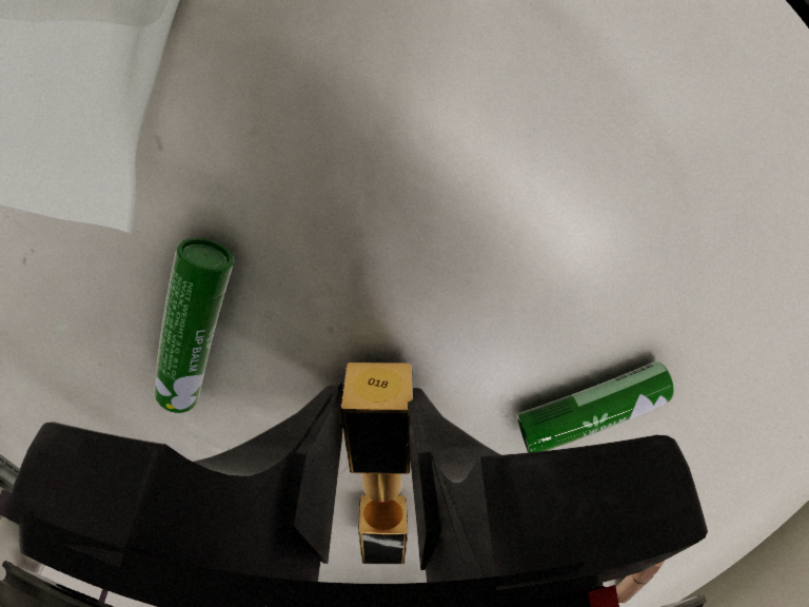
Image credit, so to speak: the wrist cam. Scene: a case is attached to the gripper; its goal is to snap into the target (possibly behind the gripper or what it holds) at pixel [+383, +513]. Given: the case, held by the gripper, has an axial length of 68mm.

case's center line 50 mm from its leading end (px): [379, 420]
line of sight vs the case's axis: 31°
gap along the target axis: 20.4 mm
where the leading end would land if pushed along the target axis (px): [382, 514]
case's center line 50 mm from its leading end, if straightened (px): [382, 413]

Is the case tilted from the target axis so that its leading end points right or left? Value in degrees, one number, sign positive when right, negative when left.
1

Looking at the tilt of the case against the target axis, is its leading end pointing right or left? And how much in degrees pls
right, 1°

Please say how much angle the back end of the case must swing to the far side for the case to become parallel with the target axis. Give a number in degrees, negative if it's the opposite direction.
4

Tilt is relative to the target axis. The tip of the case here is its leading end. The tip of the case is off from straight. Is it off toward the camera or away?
away

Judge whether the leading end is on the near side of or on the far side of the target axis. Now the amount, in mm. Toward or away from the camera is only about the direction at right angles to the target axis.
near side, 0.7 mm
